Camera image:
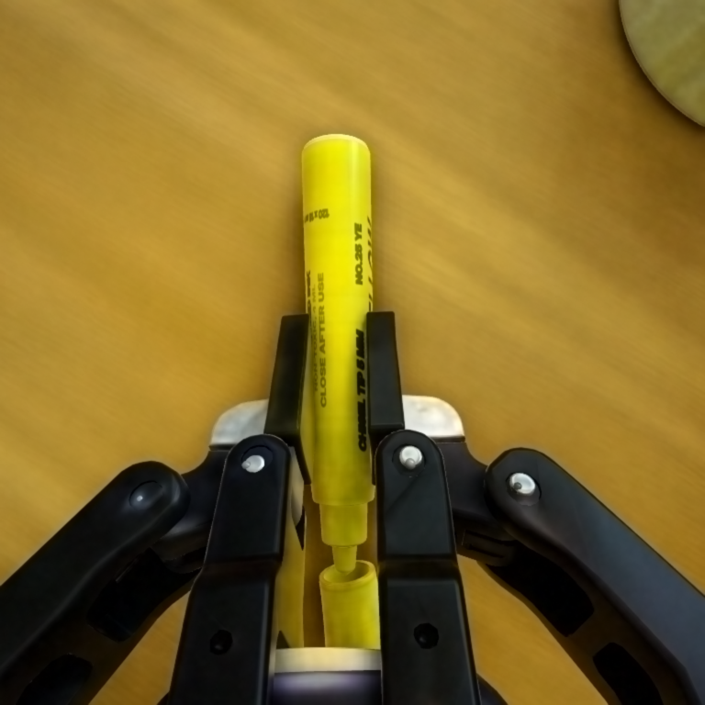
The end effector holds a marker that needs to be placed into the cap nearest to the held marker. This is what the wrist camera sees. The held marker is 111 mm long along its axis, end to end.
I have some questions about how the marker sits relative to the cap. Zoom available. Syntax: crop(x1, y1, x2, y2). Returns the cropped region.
crop(240, 470, 450, 680)
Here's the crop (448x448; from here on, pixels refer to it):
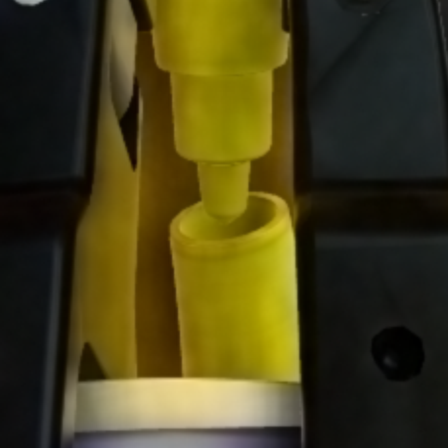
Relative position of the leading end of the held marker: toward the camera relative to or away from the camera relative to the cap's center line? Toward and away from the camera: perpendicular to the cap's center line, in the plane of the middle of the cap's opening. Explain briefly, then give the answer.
Leading end at (225, 226), cap at (228, 217)
Gap along the axis ≈ 2.5 mm
Pushed straight in, it lands at (228, 247)
Its miss has a component of 29.6 px toward the camera
Scale that way ≈ 3.5 px/mm
Offset = 29.6 / 3.5 = 8.5 mm
Final answer: Toward
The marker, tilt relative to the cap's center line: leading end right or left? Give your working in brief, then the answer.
Leading end at (225, 226)
20 mm back along its center line: (221, 53)
If it were straight, that would be at (197, 57)
The difference has a component of 24.1 px right
At about 8.44 px/mm, that's 24.1 / 8.44 = 2.9 mm
Its back end leans asin(2.9 / 20) = 8° that way, so its leading end points left
Final answer: Left
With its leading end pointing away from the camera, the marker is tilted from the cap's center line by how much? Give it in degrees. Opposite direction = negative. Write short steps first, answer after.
Leading end at (225, 226)
20 mm back along its center line: (221, 53)
If it were straight, that would be at (197, 57)
The difference has a component of 1.0 px away from the camera
At about 2.15 px/mm, that's 1.0 / 2.15 = 0.5 mm
Its back end leans asin(0.5 / 20) = 1° that way, so its leading end points toward the camera
Final answer: -1
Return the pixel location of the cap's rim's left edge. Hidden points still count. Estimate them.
(179, 227)
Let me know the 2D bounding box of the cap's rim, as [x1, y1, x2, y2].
[179, 195, 276, 240]
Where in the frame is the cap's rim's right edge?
(277, 207)
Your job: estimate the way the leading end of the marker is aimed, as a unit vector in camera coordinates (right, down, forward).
[0.02, 1.00, -0.07]
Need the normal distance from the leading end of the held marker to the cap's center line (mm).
8.5 mm
